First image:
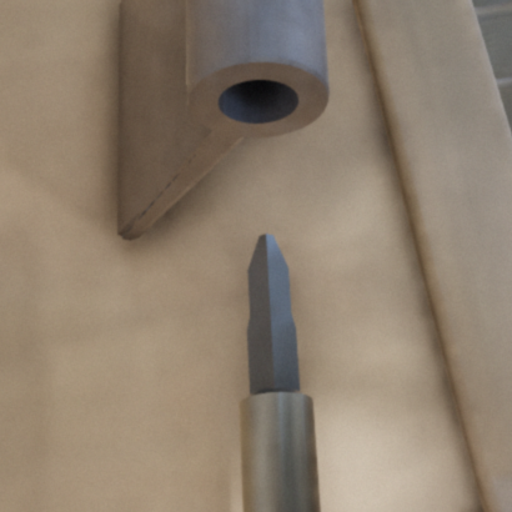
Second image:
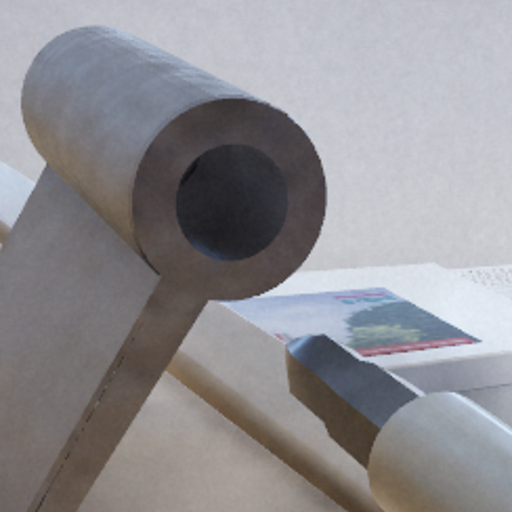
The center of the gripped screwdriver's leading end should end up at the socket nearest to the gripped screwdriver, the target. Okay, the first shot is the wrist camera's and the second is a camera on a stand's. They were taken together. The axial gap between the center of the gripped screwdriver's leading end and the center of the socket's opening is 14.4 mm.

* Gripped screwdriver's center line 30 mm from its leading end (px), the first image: (279, 471)
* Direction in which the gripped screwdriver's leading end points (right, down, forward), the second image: [-0.49, -0.40, 0.77]
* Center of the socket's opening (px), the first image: (258, 102)
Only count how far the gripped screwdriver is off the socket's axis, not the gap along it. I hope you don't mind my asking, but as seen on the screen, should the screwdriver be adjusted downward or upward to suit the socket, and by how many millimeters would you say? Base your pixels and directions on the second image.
Upward, 7.8 mm
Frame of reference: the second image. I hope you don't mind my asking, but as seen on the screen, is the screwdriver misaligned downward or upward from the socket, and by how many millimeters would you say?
Downward, 7.8 mm
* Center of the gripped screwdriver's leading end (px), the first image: (266, 237)
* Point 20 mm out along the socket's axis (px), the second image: (328, 273)
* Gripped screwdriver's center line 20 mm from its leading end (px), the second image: (418, 448)
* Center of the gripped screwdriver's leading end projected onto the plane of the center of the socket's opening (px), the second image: (232, 293)
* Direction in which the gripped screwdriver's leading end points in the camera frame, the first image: [-0.05, -0.95, 0.32]
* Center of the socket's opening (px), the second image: (233, 203)
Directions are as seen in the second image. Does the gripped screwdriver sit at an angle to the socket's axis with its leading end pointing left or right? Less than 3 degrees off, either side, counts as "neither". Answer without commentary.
neither
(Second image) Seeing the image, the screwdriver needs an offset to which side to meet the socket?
The right
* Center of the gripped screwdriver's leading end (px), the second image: (295, 350)
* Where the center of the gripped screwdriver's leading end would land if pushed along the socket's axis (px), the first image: (262, 134)
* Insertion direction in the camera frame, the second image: [-0.48, -0.43, 0.77]
